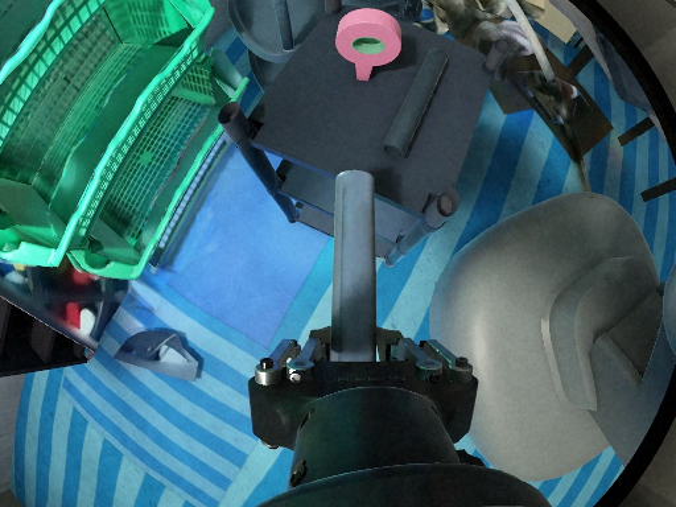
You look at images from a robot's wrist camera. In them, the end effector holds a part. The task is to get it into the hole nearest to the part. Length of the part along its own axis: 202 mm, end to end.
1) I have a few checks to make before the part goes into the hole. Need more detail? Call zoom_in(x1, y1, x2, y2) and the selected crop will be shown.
zoom_in(190, 0, 580, 390)
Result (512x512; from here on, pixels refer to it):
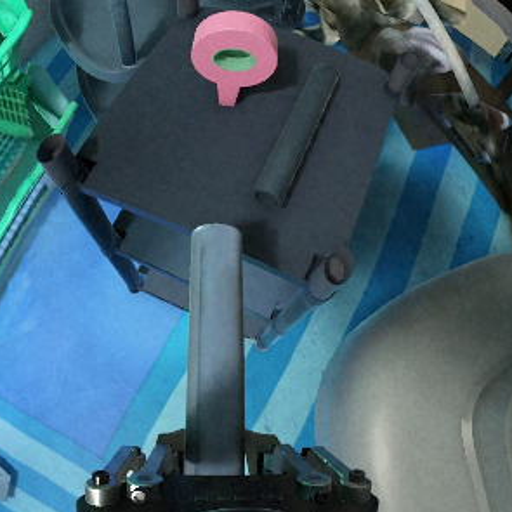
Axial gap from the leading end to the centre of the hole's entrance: 169 mm
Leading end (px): (216, 234)
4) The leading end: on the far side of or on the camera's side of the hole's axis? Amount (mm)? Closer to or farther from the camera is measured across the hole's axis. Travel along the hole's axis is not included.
Camera's side, 3 mm
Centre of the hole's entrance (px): (234, 60)
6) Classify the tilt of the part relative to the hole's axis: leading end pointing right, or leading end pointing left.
Left
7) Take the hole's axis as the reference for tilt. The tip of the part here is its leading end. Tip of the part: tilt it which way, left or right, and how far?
5° to the right
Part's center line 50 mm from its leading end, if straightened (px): (209, 306)
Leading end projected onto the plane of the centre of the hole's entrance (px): (234, 57)
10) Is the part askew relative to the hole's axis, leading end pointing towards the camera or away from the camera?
Away
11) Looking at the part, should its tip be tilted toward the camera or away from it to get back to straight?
toward
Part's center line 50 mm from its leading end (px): (216, 299)
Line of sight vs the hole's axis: 44 degrees
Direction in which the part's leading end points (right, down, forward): [0.03, -0.91, 0.41]
